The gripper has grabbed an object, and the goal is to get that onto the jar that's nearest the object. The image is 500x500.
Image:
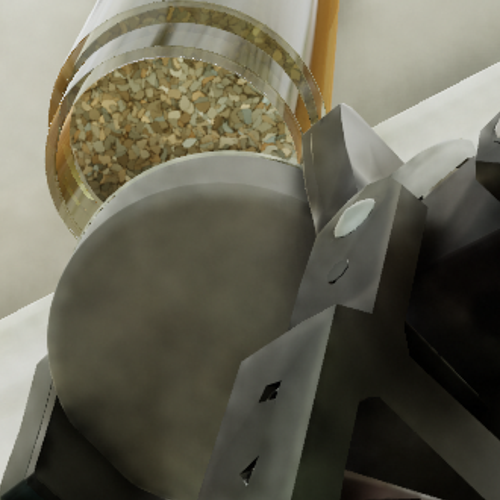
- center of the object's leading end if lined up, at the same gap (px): (150, 260)
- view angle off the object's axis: 24°
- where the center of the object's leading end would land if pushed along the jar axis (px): (249, 223)

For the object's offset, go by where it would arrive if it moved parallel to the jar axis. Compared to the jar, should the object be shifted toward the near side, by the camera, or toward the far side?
Toward the near side, 5.3 mm.

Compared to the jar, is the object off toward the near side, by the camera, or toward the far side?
Toward the far side, 5.3 mm.
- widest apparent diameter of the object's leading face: 344 px
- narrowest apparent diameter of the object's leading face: 313 px
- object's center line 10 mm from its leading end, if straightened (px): (225, 357)
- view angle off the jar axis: 27°
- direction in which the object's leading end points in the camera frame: [0.15, -0.39, 0.91]

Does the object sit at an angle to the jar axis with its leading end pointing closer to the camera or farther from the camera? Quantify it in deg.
farther, 9°

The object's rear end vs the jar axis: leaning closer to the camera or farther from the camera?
closer

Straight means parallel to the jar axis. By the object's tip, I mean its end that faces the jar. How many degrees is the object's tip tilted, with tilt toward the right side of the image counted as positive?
2°

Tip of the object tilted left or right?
Right
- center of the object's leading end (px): (233, 315)
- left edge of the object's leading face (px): (66, 274)
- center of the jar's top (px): (175, 174)
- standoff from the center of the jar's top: 2.54 cm
